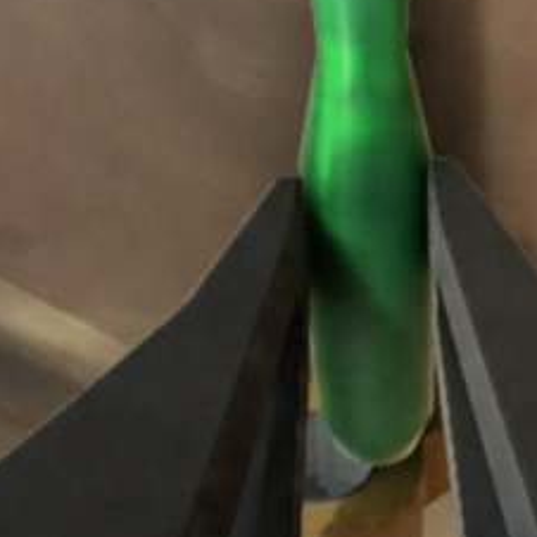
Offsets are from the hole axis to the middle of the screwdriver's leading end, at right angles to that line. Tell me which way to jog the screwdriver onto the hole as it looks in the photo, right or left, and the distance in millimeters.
Left, 9.6 millimeters
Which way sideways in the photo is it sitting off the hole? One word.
right
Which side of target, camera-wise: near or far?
Far.
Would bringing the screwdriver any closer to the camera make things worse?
No
